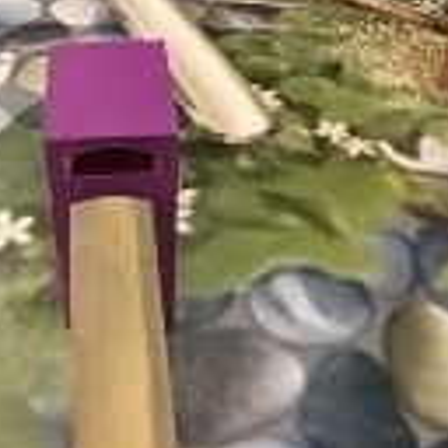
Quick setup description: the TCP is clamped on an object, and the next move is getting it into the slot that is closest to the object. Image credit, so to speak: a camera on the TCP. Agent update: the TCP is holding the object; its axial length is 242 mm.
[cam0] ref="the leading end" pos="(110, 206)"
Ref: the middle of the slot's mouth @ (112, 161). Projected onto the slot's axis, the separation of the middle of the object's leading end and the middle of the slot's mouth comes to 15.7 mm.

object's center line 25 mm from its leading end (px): (114, 269)
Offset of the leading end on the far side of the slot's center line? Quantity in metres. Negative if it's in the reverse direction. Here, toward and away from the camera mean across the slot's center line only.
0.004
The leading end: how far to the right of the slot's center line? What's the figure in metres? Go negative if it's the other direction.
-0.001
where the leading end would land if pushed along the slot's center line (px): (108, 171)
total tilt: 0°
